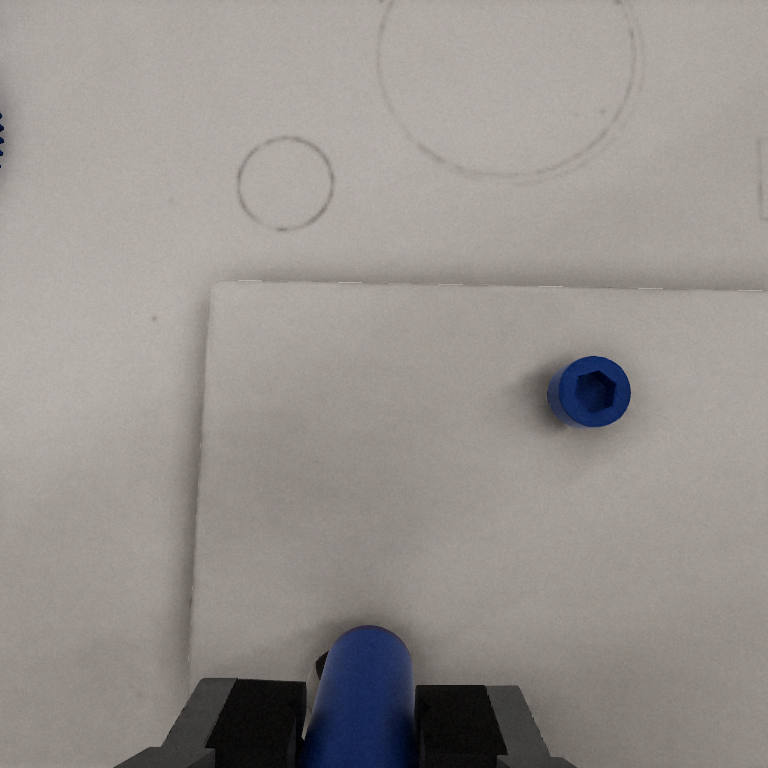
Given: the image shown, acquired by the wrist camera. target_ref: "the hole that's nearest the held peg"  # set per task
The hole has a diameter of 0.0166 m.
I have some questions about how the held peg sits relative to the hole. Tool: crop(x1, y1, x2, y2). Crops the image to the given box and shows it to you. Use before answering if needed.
crop(240, 438, 570, 768)
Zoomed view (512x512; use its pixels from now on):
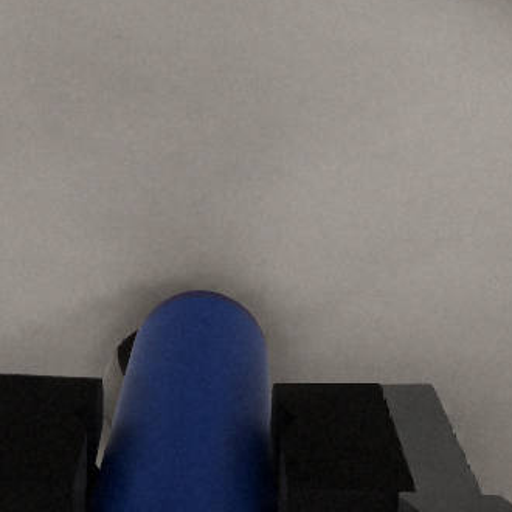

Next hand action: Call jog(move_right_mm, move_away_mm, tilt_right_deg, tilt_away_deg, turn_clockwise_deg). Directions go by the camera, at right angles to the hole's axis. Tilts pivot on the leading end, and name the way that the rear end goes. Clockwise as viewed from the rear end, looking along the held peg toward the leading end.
jog(-3.3, 8.0, -1, -4, 0)

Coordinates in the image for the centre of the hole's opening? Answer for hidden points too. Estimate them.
(167, 392)

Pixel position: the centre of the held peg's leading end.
(200, 357)

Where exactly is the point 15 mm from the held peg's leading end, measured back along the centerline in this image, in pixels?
(193, 428)

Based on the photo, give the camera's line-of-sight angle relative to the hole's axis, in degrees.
24

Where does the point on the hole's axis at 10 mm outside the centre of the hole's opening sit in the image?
(160, 431)

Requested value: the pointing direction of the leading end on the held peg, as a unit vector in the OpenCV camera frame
[0.02, 0.03, 1.00]

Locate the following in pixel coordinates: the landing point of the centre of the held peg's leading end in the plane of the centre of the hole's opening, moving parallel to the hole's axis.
(203, 331)
